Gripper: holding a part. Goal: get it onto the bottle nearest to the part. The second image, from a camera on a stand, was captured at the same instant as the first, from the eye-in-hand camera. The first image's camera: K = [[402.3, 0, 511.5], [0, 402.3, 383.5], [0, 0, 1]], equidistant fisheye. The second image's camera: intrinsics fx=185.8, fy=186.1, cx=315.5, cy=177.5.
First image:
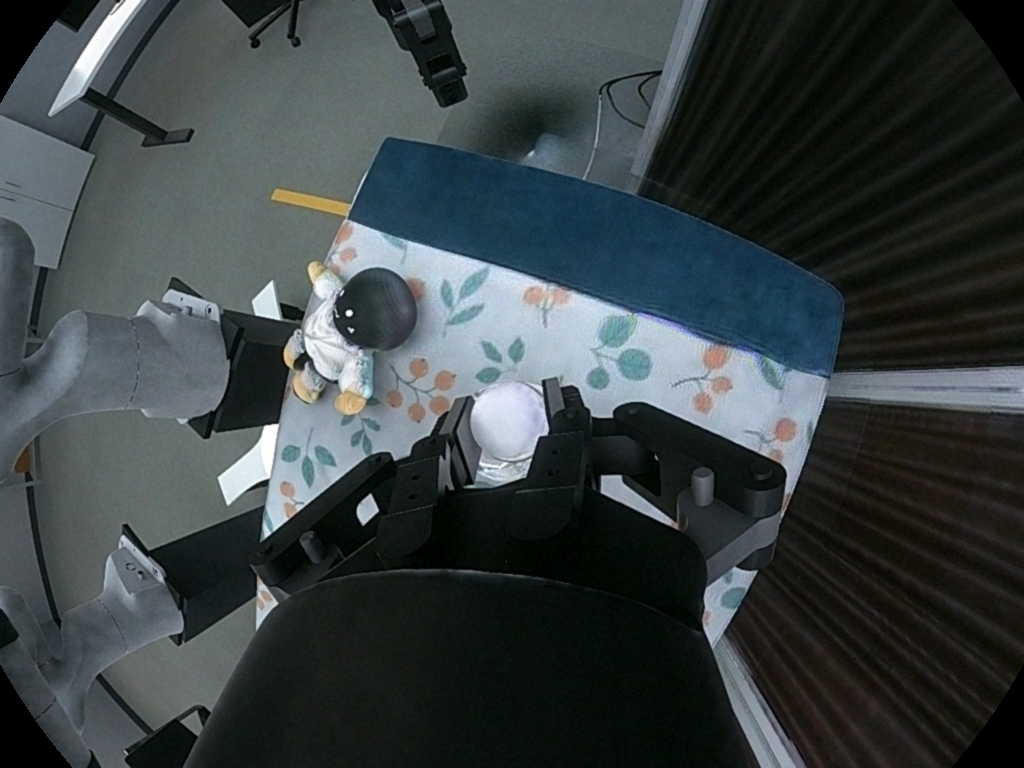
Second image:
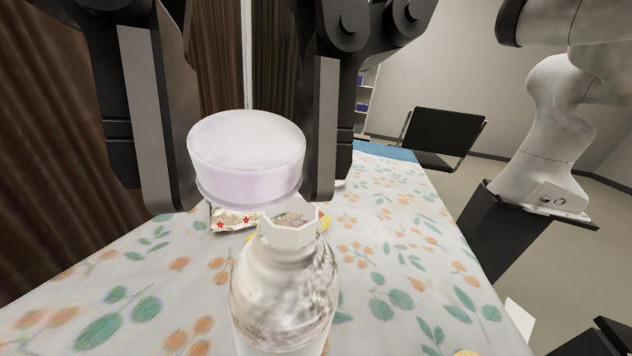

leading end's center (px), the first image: [513, 425]
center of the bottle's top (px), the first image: [493, 443]
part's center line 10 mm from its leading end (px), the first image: [509, 421]
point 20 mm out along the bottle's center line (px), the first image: [485, 450]
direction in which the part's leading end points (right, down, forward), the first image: [0.17, 0.26, 0.95]
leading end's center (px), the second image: [253, 171]
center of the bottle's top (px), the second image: [291, 209]
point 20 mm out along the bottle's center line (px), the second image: [294, 168]
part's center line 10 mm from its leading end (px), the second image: [251, 145]
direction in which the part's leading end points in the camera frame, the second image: [-0.18, 0.71, 0.68]
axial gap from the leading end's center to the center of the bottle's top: 23.2 mm
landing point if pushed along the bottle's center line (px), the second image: [256, 226]
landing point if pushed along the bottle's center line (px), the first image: [519, 419]

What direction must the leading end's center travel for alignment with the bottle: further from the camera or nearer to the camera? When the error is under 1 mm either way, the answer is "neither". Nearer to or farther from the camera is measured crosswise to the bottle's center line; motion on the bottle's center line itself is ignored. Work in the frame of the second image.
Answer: further

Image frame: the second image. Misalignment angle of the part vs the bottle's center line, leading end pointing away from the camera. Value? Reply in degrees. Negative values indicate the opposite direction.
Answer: 16

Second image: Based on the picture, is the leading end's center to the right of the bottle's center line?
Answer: no

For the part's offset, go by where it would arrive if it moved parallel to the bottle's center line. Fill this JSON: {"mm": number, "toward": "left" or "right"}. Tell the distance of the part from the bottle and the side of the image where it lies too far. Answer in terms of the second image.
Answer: {"mm": 13.7, "toward": "left"}

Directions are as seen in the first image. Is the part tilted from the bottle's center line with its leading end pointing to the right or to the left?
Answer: right

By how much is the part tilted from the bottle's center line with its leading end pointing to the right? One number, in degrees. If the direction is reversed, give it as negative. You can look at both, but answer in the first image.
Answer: 3
